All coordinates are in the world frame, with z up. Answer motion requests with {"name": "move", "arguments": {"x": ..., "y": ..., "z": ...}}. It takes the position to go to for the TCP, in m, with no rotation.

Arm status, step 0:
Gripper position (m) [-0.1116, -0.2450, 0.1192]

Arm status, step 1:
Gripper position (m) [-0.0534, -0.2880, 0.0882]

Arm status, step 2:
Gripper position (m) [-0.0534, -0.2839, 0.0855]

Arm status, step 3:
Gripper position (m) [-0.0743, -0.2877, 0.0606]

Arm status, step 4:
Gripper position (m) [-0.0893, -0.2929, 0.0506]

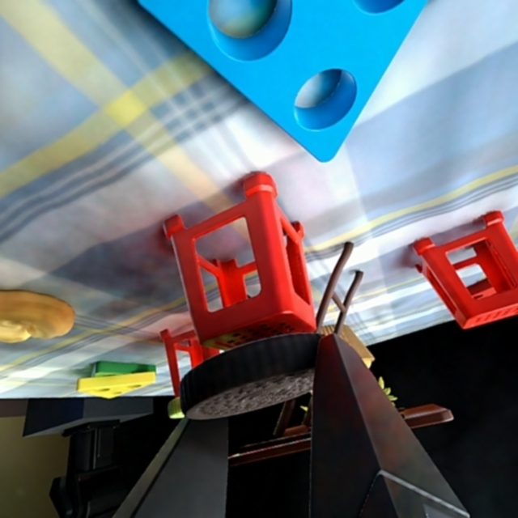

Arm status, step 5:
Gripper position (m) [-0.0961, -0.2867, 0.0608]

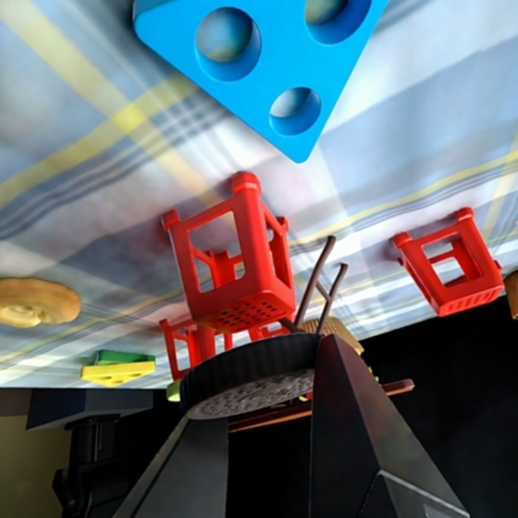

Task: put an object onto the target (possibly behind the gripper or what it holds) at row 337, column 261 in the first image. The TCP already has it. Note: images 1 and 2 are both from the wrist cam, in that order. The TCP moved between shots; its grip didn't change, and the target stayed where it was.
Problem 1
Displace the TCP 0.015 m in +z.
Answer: {"name": "move", "arguments": {"x": -0.0961, "y": -0.2867, "z": 0.0758}}

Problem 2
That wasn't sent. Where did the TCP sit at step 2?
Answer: [-0.0534, -0.2839, 0.0855]

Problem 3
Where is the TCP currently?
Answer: [-0.0961, -0.2867, 0.0608]
